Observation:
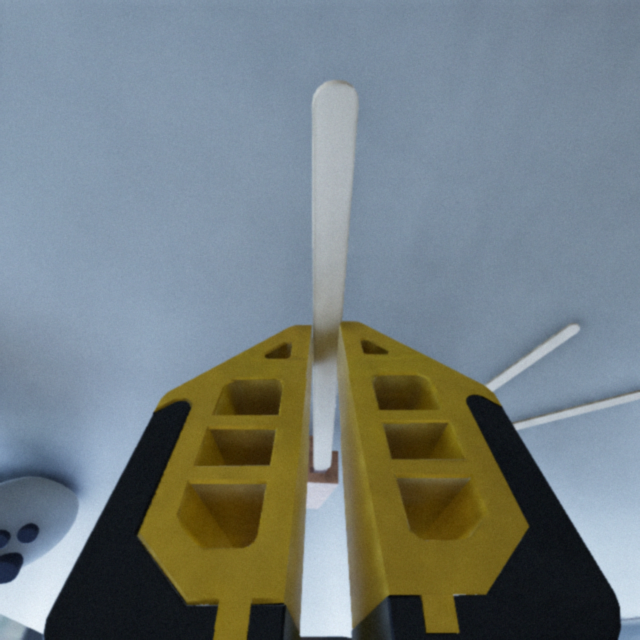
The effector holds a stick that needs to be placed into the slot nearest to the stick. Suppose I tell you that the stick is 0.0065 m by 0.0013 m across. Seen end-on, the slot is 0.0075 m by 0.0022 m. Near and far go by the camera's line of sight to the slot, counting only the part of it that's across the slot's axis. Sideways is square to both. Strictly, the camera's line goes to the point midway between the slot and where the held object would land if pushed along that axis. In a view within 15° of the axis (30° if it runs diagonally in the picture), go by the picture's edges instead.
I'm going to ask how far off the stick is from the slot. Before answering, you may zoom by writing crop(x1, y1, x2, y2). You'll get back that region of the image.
crop(270, 410, 370, 510)
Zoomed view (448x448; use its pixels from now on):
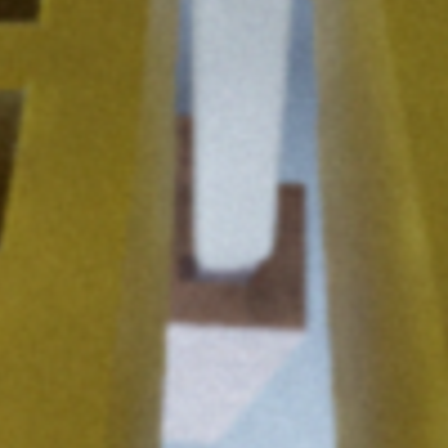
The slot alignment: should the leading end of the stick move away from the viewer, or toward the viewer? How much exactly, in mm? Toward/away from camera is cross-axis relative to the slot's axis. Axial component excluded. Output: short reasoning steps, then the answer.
Leading end at x=233, y=261, slot at x=223, y=269
Gap along the axis ≈ 4.2 mm
Pushed straight in, it lands at x=226, y=273
Its miss has a component of 1.6 px toward the viewer
Scale that way ≈ 11.58 px/mm
Offset = 1.6 / 11.58 = 0.1 mm
Answer: Away, 0.1 mm
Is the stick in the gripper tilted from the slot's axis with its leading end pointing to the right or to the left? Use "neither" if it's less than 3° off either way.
Right
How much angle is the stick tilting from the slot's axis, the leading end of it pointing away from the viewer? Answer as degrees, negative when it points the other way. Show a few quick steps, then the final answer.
Leading end at x=233, y=261
30 mm back along its center line: x=239, y=110
If it were straight, that would be at x=297, y=157
The difference has a component of 9.6 px away from the viewer
At about 13.3 px/mm, that's 9.6 / 13.3 = 0.7 mm
Its tail end leans asin(0.7 / 30) = 1° that way, so its leading end points toward the viewer
Answer: -1
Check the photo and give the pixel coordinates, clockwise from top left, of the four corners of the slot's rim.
x=180, y=254, x=265, y=258, x=265, y=285, x=179, y=281
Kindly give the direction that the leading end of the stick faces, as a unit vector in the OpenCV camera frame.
[-0.01, 0.63, 0.78]
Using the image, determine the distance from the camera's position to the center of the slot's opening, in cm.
18.2 cm
